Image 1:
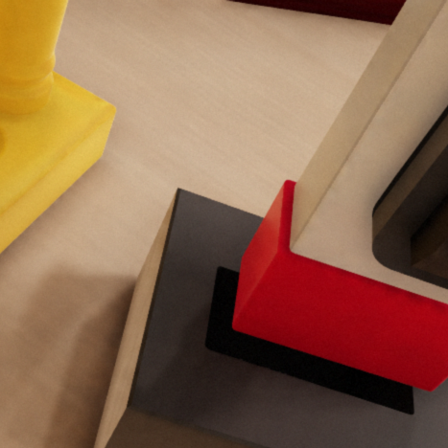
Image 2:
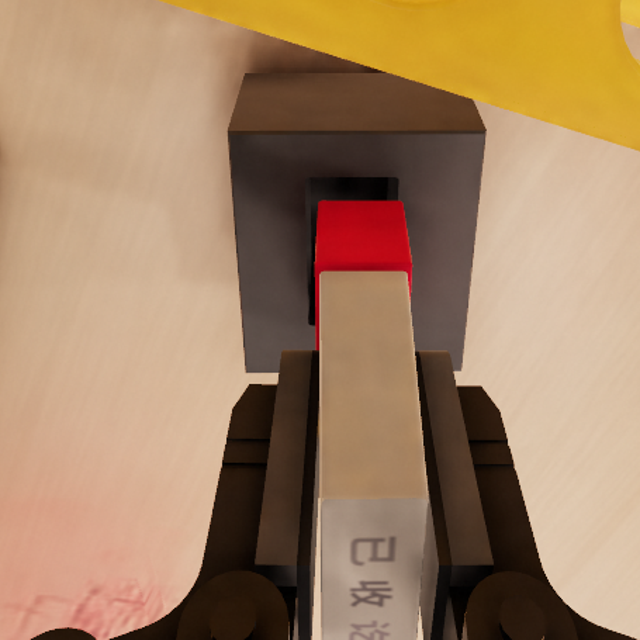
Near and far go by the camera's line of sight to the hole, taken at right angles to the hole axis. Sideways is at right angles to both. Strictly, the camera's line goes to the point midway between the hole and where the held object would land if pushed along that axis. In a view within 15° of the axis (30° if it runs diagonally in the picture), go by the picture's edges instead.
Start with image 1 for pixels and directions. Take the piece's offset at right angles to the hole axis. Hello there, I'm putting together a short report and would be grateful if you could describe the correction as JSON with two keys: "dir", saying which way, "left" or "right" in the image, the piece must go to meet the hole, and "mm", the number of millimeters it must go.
{"dir": "left", "mm": 1}
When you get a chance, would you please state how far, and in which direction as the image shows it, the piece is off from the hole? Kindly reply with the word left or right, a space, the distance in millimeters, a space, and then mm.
right 1 mm
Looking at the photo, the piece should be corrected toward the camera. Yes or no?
Yes
